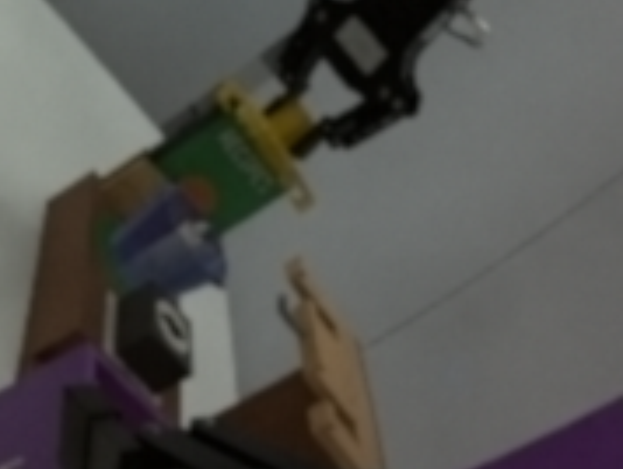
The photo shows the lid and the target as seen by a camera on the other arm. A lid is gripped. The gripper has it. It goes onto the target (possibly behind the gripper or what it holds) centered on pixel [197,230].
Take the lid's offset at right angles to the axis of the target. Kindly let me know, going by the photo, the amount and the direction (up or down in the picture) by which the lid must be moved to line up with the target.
Down, 18.6 mm
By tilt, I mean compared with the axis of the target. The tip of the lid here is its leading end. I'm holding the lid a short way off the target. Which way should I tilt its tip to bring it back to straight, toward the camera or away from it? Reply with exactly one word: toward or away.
away
